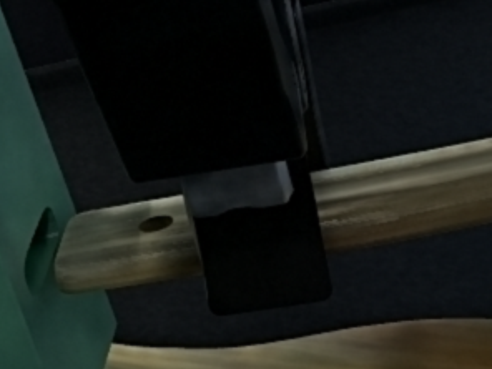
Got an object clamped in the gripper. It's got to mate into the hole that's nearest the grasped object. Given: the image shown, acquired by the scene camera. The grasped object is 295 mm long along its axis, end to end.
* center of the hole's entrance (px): (41, 250)
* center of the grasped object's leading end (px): (64, 254)
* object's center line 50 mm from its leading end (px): (336, 194)
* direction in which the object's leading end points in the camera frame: [-0.93, 0.23, 0.30]
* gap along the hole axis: 2.7 mm
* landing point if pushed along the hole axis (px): (50, 258)
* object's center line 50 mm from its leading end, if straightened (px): (334, 191)
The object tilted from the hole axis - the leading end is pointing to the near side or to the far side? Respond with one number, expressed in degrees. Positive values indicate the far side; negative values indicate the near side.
-1
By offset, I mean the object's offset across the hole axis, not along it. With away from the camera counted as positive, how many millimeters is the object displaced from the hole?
4.4 mm
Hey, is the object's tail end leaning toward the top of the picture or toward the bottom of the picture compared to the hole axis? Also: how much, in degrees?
down, 1°
